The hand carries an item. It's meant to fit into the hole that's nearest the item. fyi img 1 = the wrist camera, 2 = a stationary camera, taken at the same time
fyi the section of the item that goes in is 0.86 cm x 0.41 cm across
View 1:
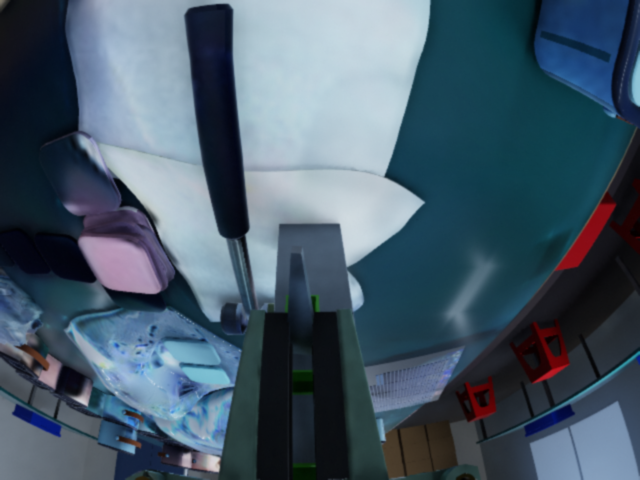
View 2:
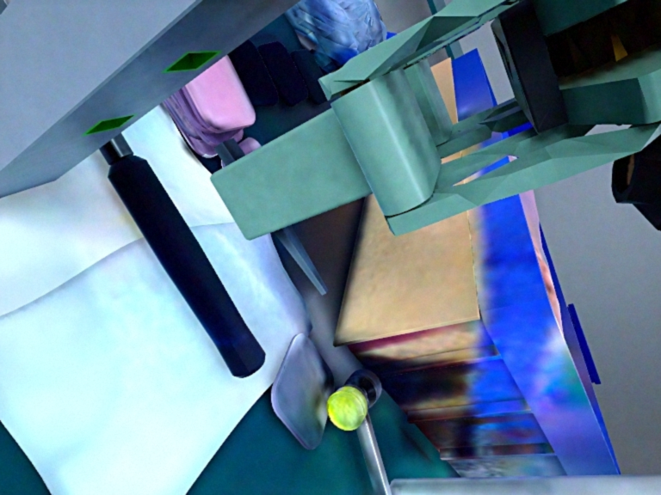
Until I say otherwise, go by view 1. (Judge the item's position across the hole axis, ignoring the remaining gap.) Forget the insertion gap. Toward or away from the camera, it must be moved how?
Toward the camera
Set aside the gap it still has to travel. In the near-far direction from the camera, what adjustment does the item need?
Move it nearer the camera.
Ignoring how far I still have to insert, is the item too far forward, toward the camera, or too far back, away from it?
It's too far back.
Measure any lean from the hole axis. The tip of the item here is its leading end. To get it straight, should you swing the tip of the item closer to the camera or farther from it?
closer
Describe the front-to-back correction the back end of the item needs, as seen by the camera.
Leaning away from the camera
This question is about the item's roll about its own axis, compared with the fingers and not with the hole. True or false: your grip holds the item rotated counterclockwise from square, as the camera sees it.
False
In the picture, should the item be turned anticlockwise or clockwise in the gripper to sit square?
anticlockwise
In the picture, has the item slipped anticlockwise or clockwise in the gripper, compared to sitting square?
clockwise
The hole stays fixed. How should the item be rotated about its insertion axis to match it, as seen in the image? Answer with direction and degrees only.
counterclockwise 7 degrees
